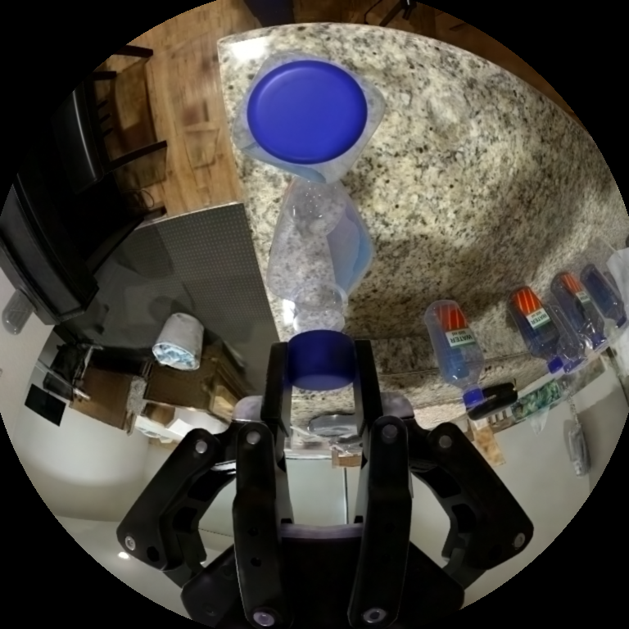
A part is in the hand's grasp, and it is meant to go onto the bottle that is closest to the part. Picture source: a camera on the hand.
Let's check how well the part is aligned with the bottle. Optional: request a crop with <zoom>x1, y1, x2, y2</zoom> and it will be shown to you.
<zoom>260, 270, 390, 400</zoom>
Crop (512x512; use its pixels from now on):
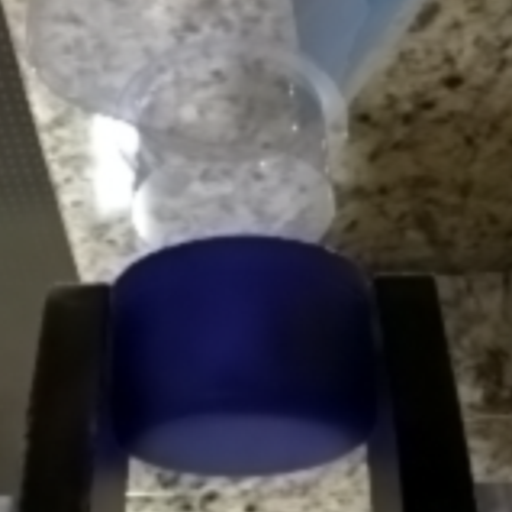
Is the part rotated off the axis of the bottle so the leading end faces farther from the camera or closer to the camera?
closer
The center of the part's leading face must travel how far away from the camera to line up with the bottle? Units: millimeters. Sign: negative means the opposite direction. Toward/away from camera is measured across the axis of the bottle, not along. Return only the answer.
0
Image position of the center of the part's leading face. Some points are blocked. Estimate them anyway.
(240, 298)
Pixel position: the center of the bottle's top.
(233, 213)
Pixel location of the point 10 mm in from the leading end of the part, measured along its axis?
(242, 378)
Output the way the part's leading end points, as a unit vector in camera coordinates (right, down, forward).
[-0.01, -0.83, 0.56]
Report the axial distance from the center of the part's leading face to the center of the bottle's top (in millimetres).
13
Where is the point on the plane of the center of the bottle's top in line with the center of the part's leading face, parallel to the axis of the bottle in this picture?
(236, 213)
